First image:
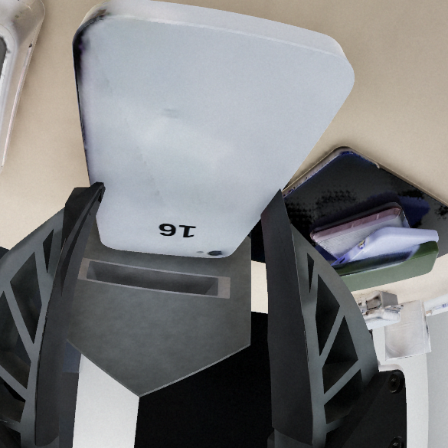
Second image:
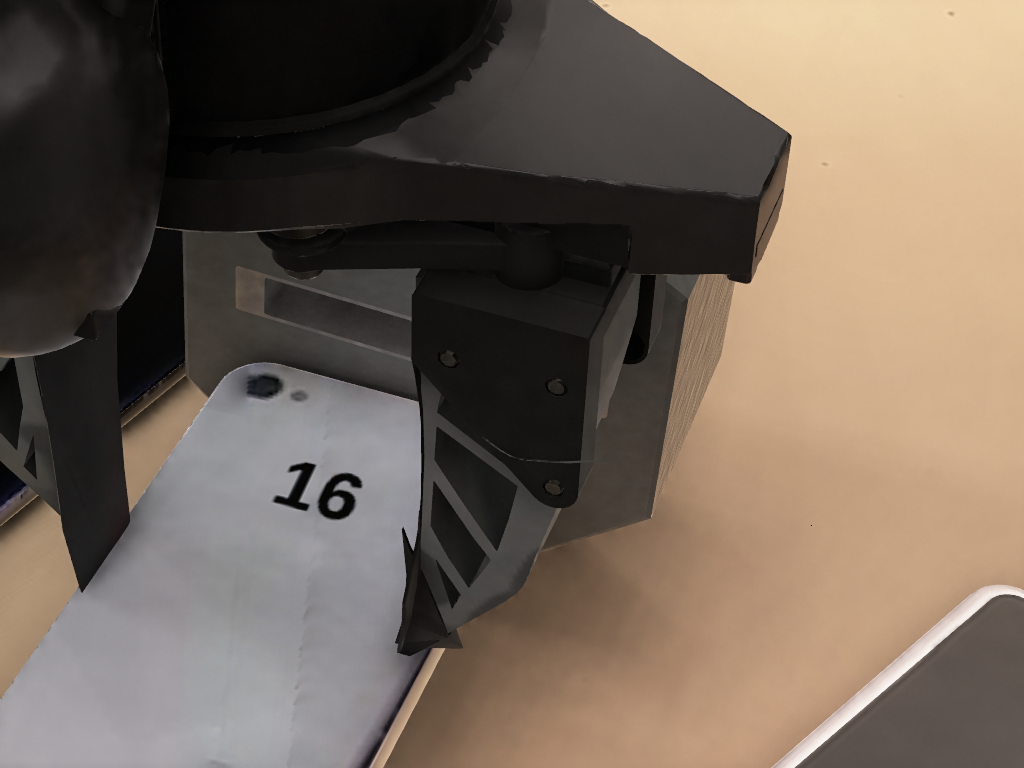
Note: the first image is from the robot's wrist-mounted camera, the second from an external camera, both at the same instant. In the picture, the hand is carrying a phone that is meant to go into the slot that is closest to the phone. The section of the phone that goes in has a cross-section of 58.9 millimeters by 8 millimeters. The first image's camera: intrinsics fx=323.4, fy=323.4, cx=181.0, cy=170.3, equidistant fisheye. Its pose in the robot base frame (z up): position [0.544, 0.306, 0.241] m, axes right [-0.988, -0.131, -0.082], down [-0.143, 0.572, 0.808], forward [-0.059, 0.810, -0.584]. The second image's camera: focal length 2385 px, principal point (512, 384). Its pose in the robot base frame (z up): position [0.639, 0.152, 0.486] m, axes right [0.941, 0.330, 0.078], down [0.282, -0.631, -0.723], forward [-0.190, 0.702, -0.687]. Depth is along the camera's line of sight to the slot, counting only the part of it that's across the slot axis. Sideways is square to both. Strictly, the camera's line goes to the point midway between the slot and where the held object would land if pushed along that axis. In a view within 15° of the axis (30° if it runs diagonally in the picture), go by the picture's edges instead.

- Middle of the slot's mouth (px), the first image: (153, 279)
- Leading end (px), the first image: (166, 246)
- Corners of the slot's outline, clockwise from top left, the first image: (89, 260), (218, 277), (217, 295), (85, 278)
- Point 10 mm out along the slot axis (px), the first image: (154, 273)
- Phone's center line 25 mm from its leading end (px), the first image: (172, 224)
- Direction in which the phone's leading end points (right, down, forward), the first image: [-0.14, 0.56, 0.81]
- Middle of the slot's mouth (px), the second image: (419, 342)
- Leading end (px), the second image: (389, 408)
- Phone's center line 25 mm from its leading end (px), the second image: (335, 498)
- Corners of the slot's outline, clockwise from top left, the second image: (264, 277), (581, 371), (576, 407), (264, 314)
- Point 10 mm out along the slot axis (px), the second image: (399, 377)
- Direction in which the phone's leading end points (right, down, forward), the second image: [0.34, -0.62, 0.71]
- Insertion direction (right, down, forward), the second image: [0.33, -0.63, 0.70]
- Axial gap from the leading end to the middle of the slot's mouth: 2.4 mm
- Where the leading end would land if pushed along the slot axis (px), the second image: (394, 399)
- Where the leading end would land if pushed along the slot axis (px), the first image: (165, 248)

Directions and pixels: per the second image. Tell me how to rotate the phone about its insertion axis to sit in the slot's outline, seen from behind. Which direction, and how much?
Clockwise, 3 degrees

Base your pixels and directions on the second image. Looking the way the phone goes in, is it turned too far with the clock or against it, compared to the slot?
Against it

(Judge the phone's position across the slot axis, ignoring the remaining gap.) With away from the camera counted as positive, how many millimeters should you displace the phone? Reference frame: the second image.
-16.3 mm

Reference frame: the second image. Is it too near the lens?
No

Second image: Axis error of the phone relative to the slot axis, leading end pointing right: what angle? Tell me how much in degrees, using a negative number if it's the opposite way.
1

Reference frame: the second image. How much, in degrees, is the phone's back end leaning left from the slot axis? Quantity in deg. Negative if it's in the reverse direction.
1

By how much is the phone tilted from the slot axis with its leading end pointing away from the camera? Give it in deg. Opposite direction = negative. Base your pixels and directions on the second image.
0

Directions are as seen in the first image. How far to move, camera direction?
16.1 mm toward the camera.

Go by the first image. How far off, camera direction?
16.1 mm too far from the camera.
